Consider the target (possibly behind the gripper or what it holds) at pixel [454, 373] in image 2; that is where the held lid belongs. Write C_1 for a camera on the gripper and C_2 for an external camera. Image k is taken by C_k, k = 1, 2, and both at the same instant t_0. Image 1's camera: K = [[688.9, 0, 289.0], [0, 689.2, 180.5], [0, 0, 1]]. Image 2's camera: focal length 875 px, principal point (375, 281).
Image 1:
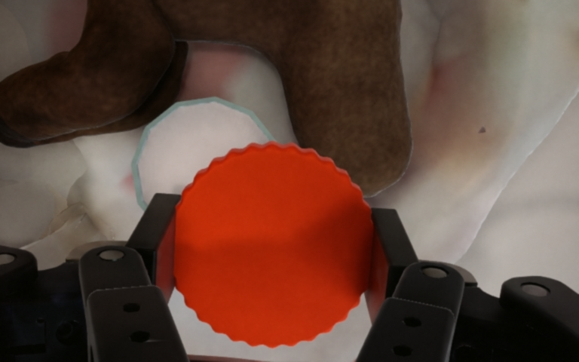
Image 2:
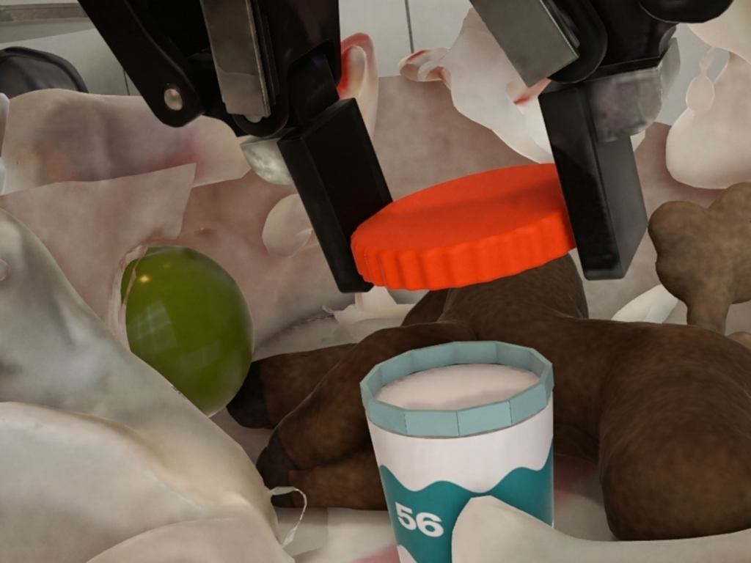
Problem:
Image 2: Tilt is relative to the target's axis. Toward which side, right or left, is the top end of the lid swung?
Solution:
left

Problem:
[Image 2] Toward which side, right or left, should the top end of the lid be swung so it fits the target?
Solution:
right

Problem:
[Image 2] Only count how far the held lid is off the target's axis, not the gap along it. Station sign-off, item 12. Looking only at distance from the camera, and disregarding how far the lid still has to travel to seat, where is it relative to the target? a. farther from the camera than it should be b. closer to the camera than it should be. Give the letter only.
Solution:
b

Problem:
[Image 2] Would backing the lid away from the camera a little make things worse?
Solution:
No

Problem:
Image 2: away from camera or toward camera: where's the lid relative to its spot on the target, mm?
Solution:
toward camera, 21.3 mm

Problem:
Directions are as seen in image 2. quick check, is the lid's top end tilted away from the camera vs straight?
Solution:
no

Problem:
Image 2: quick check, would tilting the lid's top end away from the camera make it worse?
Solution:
no

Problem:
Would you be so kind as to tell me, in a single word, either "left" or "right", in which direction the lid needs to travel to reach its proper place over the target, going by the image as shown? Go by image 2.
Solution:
left

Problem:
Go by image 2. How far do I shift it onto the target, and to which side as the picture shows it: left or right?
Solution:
9.2 mm to the left
